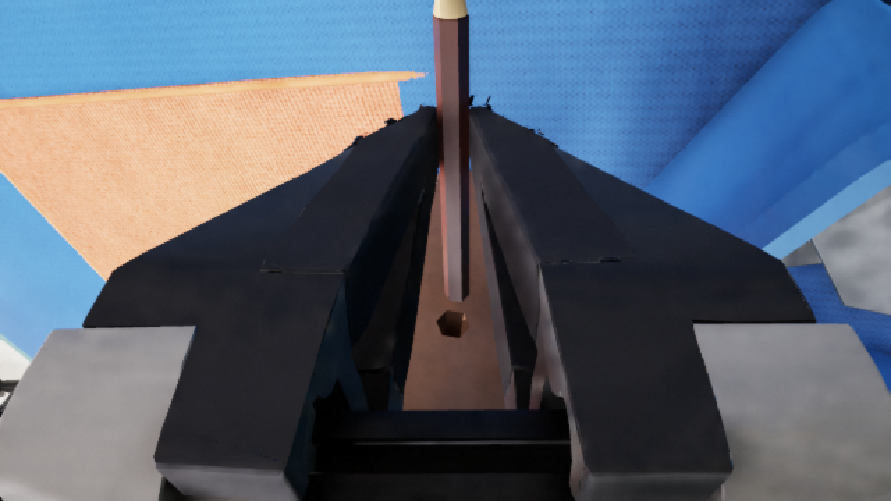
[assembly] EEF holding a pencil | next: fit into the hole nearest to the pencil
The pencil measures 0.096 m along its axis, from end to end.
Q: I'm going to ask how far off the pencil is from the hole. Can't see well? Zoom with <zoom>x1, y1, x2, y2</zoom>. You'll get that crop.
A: <zoom>360, 210, 530, 380</zoom>
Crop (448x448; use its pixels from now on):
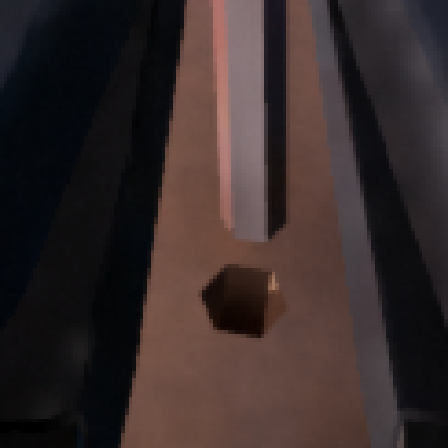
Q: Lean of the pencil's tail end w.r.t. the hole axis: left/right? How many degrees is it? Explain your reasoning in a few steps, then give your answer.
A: Leading end at (254, 222)
20 mm back along its center line: (252, 79)
If it were straight, that would be at (269, 96)
The difference has a component of 19.4 px left
At about 10.41 px/mm, that's 19.4 / 10.41 = 1.9 mm
Its tail end leans asin(1.9 / 20) = 5° that way, so its leading end points right
So: 5 degrees left
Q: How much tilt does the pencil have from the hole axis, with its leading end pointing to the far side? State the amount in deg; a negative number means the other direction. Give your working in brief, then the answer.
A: Leading end at (254, 222)
20 mm back along its center line: (252, 79)
If it were straight, that would be at (269, 96)
The difference has a component of 15.8 px to the far side
At about 7.69 px/mm, that's 15.8 / 7.69 = 2.1 mm
Its tail end leans asin(2.1 / 20) = 6° that way, so its leading end points to the near side
So: -6
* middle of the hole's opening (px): (243, 300)
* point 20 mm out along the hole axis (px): (257, 191)
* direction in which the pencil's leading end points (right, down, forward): [0.02, 0.74, 0.67]
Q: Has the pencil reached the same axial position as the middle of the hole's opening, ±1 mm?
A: no
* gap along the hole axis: 14.6 mm
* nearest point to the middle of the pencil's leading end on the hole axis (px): (253, 223)
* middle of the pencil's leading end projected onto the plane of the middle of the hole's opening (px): (244, 299)
